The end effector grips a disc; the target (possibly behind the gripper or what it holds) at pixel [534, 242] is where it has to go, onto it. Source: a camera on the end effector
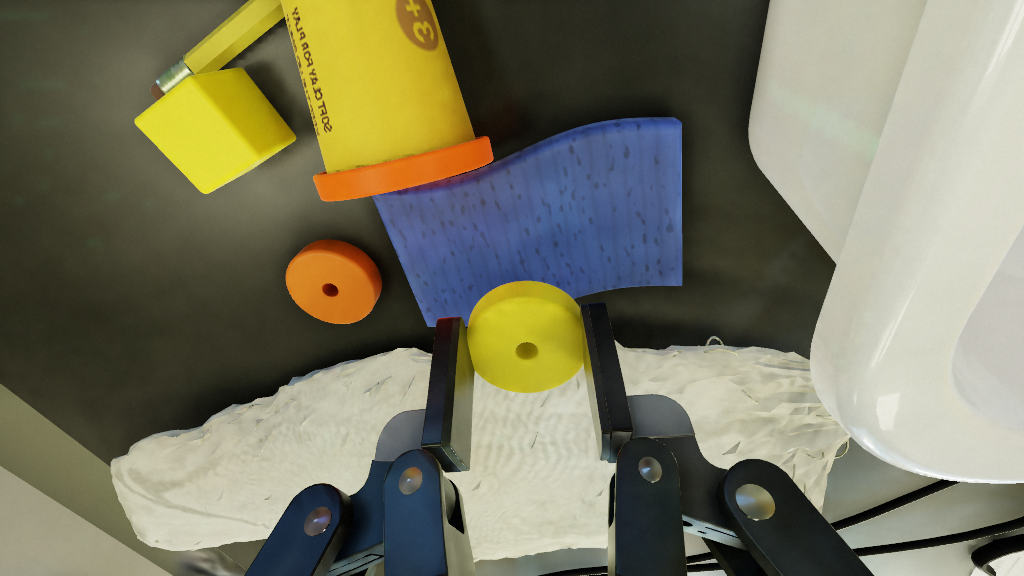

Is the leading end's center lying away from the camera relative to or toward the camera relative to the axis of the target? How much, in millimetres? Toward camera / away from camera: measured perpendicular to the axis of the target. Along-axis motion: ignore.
12 mm away
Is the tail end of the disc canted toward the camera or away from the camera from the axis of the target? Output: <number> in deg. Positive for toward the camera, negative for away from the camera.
1
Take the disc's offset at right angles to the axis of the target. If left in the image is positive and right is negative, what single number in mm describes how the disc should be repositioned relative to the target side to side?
-3 mm
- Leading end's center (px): [526, 328]
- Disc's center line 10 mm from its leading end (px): [526, 349]
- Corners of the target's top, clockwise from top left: [361, 194], [680, 108], [690, 285], [431, 337]
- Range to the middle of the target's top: 15.4 cm
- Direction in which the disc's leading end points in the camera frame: [0.02, -0.54, 0.84]
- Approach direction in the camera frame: [0.03, -0.55, 0.84]
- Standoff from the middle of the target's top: 35 mm
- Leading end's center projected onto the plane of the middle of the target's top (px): [527, 270]
